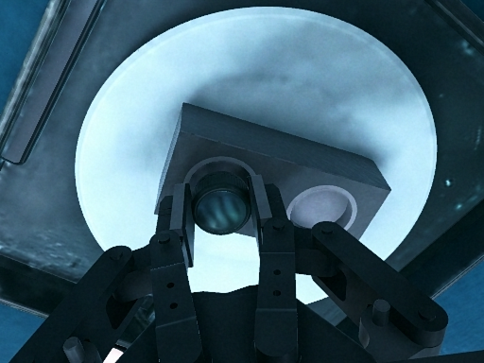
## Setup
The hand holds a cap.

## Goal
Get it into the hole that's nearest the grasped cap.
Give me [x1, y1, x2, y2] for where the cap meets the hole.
[160, 110, 300, 250]
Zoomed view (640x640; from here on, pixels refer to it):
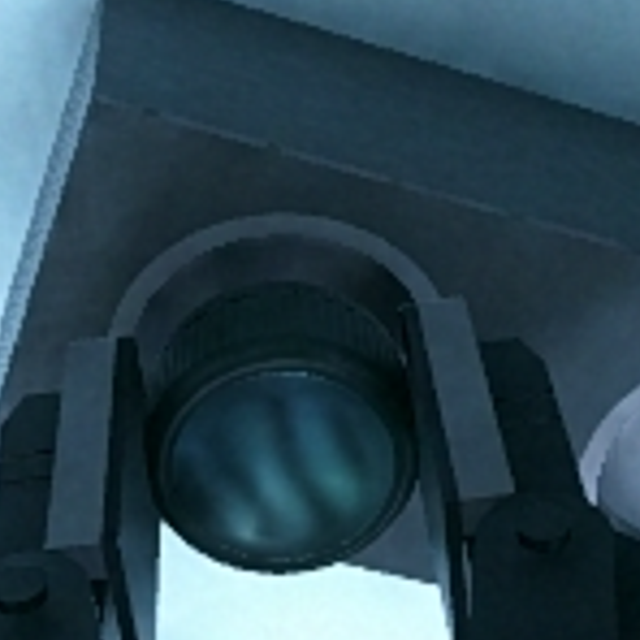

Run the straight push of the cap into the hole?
No. Swing the cap's back end 5° away from the camera, pivoting on its leading end. Then slide it straight in.
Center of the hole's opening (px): (281, 365)
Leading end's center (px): (278, 393)
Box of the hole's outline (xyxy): [129, 234, 432, 485]
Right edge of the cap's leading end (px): (407, 386)
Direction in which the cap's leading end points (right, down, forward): [-0.08, -0.48, 0.88]
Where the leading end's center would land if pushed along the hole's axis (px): (277, 365)
